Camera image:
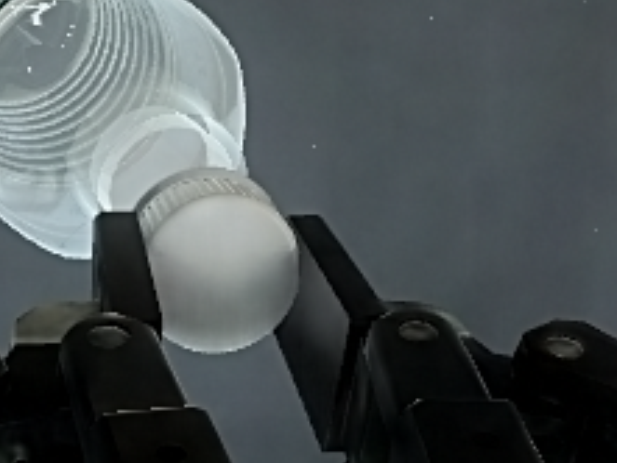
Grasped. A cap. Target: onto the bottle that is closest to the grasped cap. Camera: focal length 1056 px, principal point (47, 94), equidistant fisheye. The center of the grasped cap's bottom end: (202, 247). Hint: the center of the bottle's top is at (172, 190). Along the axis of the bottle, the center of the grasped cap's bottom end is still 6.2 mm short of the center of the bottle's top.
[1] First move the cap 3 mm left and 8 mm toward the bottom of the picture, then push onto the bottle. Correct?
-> No. That move goes the wrong way. Swing the cap's tail end 8° right and 6° toward the bottom of the picture, pivoting on its leading end. Move the cap 3 mm left and 8 mm toward the top of the picture. Then slide it straight on.

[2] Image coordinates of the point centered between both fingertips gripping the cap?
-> (204, 265)

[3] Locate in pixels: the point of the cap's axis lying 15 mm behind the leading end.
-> (219, 274)

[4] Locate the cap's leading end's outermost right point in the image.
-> (282, 243)

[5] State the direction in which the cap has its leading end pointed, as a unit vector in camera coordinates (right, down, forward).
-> [-0.04, -0.14, 0.99]

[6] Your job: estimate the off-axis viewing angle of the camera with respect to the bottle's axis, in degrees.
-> 26°

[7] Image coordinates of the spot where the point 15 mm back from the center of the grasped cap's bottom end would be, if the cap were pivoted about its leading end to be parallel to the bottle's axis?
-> (233, 283)

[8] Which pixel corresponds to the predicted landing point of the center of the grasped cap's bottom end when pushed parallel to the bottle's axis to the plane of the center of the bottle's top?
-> (190, 233)

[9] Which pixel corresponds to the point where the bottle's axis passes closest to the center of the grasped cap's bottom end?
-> (184, 202)
